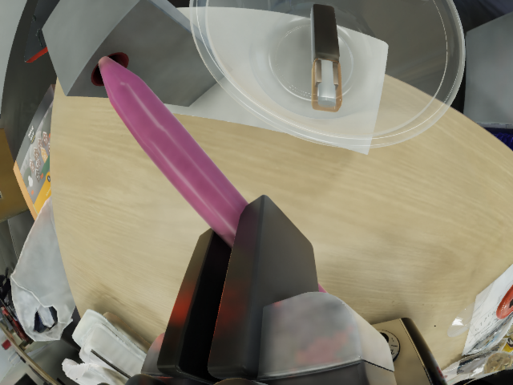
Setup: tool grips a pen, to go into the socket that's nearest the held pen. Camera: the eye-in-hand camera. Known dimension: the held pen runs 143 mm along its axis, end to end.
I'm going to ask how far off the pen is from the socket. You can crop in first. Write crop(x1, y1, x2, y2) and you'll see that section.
crop(0, 0, 230, 230)
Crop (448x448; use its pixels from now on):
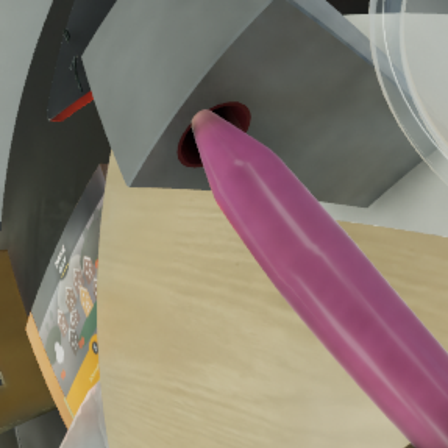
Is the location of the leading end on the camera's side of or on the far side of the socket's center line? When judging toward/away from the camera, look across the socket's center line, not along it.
Camera's side
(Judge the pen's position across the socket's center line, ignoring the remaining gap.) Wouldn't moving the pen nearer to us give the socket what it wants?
No
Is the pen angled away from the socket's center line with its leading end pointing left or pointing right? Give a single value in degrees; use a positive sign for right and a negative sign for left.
-5
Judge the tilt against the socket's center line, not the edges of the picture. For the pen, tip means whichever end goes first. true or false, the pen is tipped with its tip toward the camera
true
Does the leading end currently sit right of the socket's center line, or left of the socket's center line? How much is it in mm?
Left, 1 mm
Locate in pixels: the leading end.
(198, 116)
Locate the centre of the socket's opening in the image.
(214, 135)
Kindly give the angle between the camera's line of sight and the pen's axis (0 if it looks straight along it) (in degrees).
52°
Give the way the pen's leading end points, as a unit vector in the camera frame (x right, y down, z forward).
[-0.62, -0.75, -0.24]
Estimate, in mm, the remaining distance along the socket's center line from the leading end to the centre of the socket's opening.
3 mm
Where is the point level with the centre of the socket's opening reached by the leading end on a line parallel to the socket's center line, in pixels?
(192, 104)
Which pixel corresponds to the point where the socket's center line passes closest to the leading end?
(220, 146)
